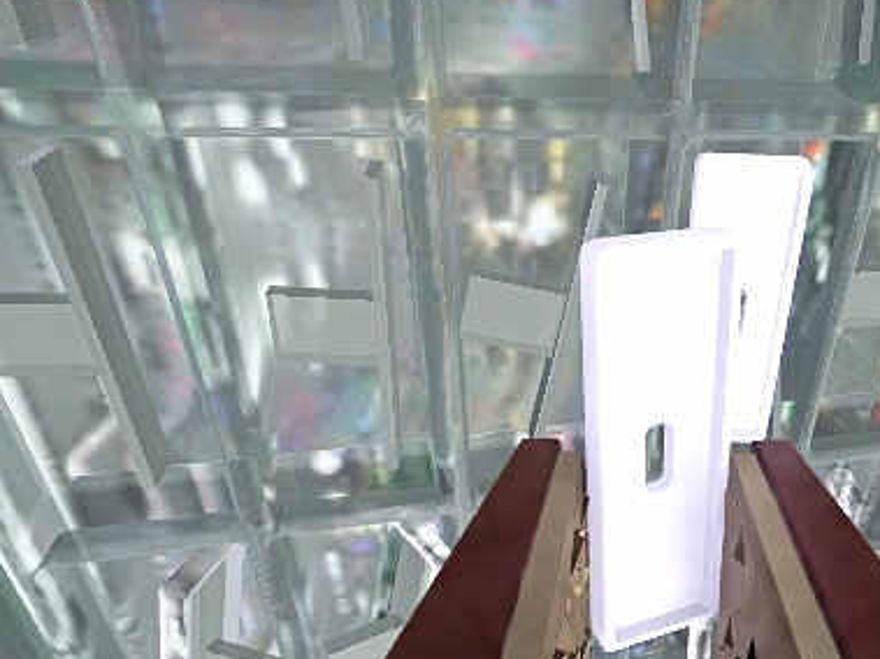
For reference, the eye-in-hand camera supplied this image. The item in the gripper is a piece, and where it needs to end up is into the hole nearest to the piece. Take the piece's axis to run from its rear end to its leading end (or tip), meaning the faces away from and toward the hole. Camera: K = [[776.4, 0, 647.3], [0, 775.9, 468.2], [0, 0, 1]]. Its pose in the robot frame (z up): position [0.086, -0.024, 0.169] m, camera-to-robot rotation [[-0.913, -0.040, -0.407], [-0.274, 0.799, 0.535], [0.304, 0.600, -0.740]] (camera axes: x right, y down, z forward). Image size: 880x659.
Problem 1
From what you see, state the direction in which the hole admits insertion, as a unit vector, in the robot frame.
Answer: [0.00, 0.00, -1.00]

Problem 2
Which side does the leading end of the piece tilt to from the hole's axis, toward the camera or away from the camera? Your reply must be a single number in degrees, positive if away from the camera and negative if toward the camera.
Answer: 4

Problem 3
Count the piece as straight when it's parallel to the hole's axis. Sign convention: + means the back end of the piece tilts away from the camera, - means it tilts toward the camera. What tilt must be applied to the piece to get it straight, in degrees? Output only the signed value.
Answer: +4

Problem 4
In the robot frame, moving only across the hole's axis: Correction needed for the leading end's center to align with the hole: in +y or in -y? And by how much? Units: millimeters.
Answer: +y, 2.8 mm

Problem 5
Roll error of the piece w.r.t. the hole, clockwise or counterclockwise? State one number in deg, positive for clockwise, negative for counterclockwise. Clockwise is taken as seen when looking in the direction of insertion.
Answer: -1

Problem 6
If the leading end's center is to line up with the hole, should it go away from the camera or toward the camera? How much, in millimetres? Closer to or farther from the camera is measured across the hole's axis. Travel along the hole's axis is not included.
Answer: Away, 1.0 mm

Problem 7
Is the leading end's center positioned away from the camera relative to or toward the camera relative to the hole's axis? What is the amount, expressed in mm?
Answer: Toward, 1.0 mm

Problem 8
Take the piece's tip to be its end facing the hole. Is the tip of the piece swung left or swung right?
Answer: It's swung left.

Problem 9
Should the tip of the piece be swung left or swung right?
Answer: It should be swung right.

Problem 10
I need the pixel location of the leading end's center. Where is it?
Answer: [650, 449]

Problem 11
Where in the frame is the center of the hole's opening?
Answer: [557, 339]

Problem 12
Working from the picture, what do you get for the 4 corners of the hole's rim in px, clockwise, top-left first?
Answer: [442, 138], [670, 139], [636, 477], [467, 498]

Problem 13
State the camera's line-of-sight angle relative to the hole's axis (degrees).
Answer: 31 degrees

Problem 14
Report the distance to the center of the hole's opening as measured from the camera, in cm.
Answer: 8.5 cm

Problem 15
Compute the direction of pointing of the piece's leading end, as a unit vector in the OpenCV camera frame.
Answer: [-0.45, -0.45, 0.77]

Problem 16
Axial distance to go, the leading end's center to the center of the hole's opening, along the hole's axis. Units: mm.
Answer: 24.1 mm

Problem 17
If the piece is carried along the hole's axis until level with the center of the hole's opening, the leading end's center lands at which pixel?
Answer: [581, 318]
